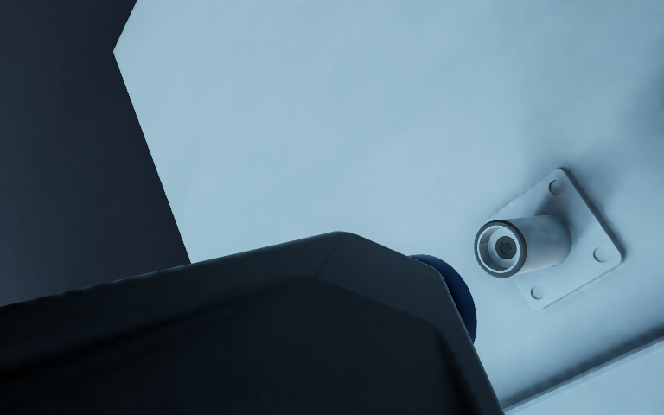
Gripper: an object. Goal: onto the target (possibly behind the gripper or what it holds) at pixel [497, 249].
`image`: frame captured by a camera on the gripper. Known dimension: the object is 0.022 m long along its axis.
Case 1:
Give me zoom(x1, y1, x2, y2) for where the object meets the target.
zoom(380, 145, 650, 415)
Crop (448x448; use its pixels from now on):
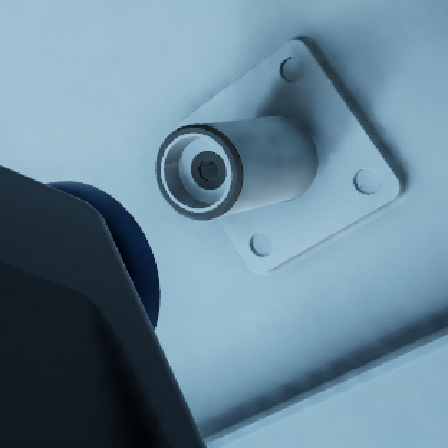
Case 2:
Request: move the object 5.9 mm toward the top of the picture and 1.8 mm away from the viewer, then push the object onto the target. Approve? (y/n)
Yes. It's already straight, so go ahead.
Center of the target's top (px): [194, 172]
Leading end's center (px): [77, 278]
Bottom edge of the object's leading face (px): [101, 378]
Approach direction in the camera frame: [0.72, -0.04, 0.69]
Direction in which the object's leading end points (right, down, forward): [0.71, -0.03, 0.70]
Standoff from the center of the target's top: 21.4 mm
